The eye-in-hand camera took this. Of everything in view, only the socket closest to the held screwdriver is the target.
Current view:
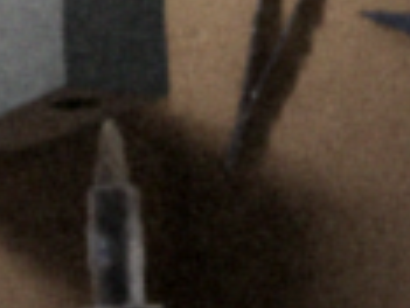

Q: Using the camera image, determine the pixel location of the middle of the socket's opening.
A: (76, 104)
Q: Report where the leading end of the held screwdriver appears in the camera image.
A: (109, 120)
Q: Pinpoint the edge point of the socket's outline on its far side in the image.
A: (77, 110)
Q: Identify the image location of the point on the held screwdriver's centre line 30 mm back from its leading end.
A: (116, 266)
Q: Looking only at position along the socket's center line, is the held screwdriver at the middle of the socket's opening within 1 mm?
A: no
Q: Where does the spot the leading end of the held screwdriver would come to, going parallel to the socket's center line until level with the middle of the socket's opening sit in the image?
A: (107, 84)
